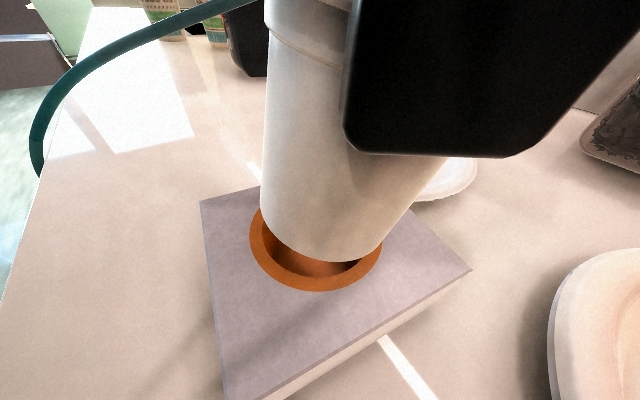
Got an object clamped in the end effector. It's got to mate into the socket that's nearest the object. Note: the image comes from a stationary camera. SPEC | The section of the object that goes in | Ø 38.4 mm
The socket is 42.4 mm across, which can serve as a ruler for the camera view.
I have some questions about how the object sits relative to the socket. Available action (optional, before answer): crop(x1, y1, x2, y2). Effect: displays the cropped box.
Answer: crop(200, 60, 470, 330)
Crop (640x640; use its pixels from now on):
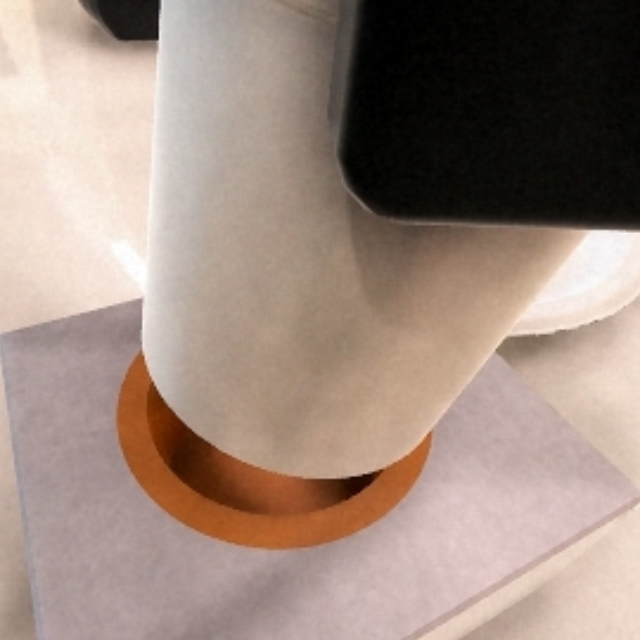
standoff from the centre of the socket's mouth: 19.6 mm
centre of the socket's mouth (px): [277, 393]
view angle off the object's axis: 45.6°

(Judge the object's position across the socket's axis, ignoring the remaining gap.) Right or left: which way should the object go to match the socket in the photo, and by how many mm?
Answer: Left, 2.2 mm

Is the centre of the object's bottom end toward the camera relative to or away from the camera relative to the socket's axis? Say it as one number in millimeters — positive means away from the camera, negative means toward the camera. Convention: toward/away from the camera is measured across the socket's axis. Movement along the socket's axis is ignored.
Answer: -7.5

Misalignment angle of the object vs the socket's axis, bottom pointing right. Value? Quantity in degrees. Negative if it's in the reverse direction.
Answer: -10.7

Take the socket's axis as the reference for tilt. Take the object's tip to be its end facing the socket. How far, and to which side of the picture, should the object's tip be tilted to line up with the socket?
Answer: 10.7° to the right
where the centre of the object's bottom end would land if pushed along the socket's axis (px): [287, 432]
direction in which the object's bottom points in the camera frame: [-0.24, 0.69, 0.69]
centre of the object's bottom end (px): [296, 345]
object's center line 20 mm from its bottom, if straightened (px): [310, 208]
